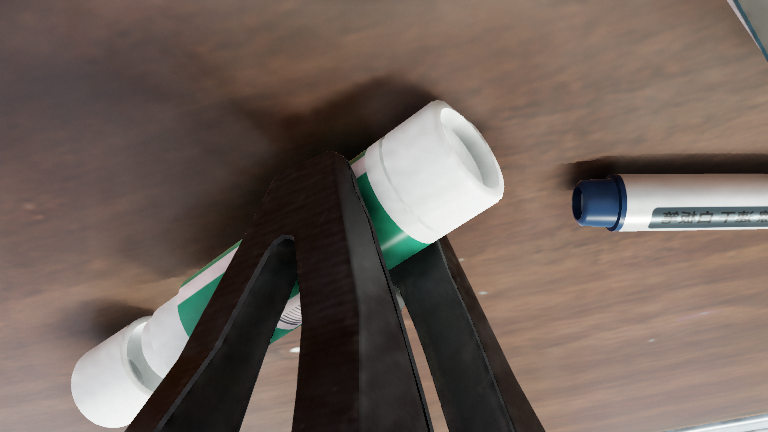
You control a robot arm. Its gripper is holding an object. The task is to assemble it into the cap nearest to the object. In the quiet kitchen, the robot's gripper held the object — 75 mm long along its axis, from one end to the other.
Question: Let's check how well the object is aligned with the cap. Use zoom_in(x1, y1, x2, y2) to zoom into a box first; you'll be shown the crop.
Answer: zoom_in(10, 202, 240, 432)
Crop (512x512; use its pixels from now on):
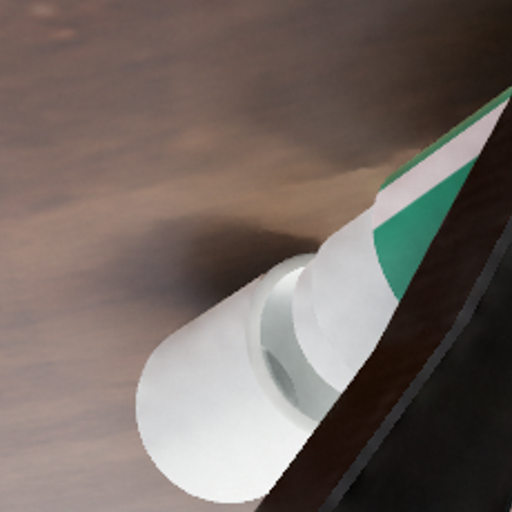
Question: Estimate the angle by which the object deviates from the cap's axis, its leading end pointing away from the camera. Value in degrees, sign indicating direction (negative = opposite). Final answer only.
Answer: -7
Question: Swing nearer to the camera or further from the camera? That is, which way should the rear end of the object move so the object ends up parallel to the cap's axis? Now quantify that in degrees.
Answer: 7° nearer
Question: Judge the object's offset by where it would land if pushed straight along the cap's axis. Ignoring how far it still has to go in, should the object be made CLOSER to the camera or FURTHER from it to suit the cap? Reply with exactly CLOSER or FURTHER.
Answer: FURTHER
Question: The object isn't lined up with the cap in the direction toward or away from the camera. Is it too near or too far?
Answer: Too near
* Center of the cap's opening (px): [336, 345]
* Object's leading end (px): [355, 331]
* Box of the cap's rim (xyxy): [259, 264, 407, 429]
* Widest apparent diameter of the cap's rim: 170 px
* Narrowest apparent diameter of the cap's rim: 138 px
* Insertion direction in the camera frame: [-0.72, 0.43, 0.54]
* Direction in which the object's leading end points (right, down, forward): [-0.75, 0.50, 0.44]
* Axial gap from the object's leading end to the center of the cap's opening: 14.5 mm
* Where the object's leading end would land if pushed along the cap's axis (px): [266, 384]
